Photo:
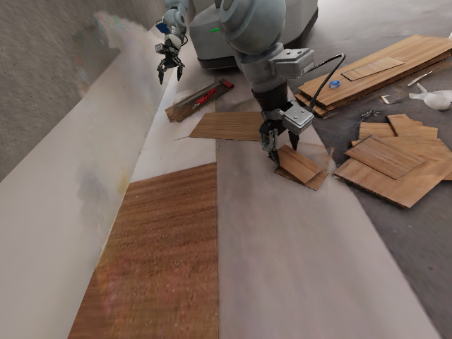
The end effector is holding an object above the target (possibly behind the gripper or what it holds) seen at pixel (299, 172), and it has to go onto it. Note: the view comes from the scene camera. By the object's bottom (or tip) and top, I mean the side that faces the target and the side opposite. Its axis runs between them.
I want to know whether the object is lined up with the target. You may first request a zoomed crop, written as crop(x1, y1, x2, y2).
crop(230, 90, 360, 220)
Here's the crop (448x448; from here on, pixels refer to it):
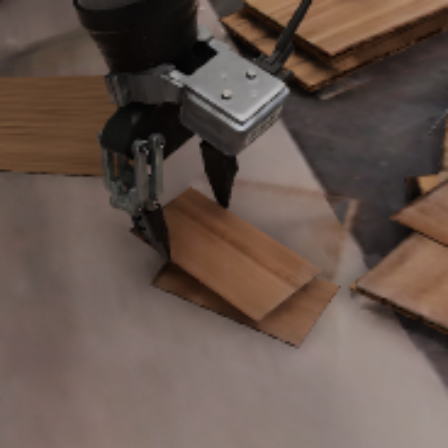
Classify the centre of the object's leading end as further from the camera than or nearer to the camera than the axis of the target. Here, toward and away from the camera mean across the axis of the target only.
Further
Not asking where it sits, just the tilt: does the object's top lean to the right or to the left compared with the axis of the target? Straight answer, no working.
Right
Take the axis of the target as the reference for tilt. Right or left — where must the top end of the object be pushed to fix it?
It must be pushed to the left.
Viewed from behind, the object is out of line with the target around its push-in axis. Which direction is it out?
Clockwise
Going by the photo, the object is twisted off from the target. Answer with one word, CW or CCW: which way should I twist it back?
CCW
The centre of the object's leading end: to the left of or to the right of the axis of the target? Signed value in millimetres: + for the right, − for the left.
-12
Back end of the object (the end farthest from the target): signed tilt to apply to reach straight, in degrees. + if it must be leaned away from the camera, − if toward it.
7°
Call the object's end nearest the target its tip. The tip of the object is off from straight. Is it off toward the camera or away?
away
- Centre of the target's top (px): [238, 284]
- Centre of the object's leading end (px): [221, 250]
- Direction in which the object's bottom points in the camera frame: [0.16, 0.52, 0.84]
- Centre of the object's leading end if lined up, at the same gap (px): [238, 268]
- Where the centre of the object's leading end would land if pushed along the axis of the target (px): [221, 266]
